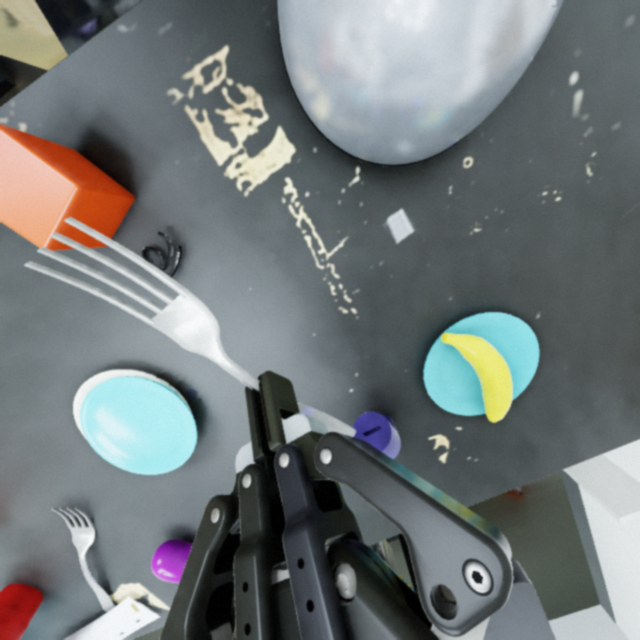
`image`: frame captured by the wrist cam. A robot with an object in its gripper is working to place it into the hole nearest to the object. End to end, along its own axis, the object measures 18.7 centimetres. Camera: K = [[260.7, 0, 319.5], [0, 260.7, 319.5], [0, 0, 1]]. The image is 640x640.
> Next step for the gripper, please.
Tilt the object's tail end 10 degrees right and 5 degrees down in the image, pivoting on its leading end. Move the object 0.011 m right and 0.007 m up in the image. Then guide it straight in.
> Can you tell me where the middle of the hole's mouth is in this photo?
(371, 431)
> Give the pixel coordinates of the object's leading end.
(350, 437)
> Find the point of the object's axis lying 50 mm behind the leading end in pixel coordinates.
(309, 412)
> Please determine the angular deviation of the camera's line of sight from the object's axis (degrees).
34 degrees
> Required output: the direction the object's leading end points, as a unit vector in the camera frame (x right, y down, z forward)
[0.57, 0.57, 0.59]
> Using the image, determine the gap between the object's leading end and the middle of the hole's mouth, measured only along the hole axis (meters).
0.019 m
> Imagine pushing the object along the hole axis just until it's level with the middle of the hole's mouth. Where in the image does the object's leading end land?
(358, 443)
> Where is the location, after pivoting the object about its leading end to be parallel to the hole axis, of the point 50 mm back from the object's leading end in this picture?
(321, 417)
